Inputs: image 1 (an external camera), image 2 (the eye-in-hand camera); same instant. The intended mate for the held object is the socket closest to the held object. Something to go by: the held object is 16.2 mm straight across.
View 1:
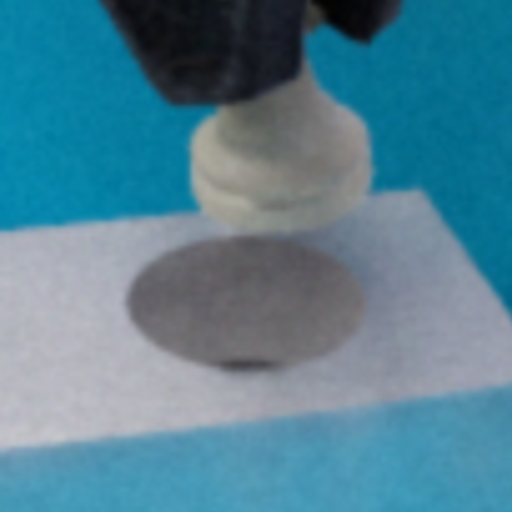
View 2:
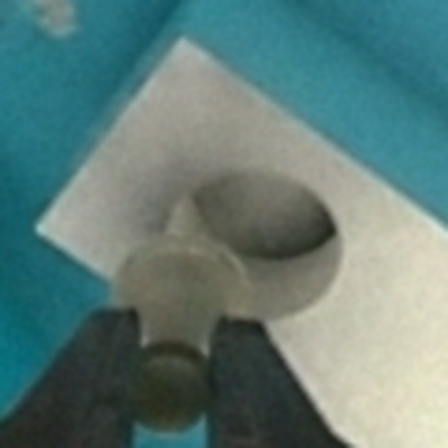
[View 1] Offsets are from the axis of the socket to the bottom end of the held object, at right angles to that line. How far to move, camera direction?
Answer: 7.1 mm toward the camera.
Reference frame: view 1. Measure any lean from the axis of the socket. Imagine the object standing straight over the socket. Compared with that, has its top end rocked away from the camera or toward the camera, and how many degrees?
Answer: Toward the camera, 4.2 degrees.
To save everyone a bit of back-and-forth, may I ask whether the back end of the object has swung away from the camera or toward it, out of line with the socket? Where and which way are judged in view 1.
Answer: Toward
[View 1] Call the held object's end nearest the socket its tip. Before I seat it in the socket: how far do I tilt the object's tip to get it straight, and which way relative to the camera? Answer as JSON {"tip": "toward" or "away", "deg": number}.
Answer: {"tip": "toward", "deg": 4.2}
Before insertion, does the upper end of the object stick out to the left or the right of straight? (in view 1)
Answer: left
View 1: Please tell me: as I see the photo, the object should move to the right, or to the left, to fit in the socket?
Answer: To the left
